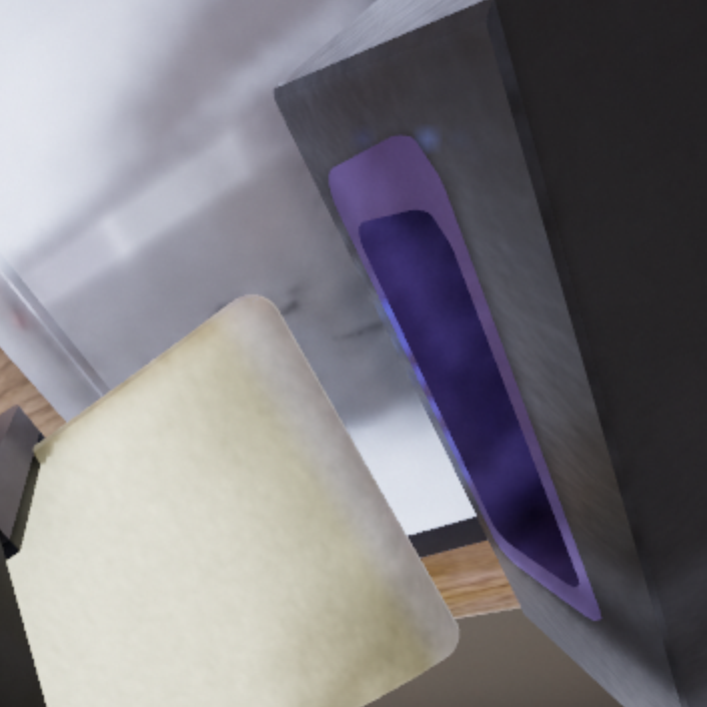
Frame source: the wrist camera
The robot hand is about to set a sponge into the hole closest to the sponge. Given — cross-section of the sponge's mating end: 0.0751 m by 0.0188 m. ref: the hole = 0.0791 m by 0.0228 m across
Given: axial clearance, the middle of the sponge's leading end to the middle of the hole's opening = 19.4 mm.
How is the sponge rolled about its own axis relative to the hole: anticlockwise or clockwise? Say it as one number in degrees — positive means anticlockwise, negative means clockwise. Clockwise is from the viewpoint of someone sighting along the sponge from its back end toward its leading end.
+7.0
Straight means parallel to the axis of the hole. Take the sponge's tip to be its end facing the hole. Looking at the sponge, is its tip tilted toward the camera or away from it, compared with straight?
away
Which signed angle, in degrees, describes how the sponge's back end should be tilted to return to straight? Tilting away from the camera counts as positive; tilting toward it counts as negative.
+3.6°
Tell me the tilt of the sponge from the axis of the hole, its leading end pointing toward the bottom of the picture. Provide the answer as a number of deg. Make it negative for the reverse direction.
0.0
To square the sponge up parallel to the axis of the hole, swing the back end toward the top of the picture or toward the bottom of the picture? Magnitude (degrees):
0.0°
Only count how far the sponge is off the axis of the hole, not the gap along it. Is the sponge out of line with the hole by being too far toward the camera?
Yes
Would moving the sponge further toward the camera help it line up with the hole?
No
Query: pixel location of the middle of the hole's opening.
[477, 424]
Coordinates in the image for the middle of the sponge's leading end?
[366, 479]
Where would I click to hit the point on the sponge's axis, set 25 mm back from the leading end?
[235, 563]
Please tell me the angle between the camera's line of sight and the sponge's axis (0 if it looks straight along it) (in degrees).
79.0°
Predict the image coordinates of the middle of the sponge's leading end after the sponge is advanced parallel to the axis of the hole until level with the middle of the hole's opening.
[480, 407]
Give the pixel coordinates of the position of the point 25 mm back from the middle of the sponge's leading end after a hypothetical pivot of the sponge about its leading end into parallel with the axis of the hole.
[236, 563]
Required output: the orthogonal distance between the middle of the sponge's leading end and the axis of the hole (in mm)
6.3 mm
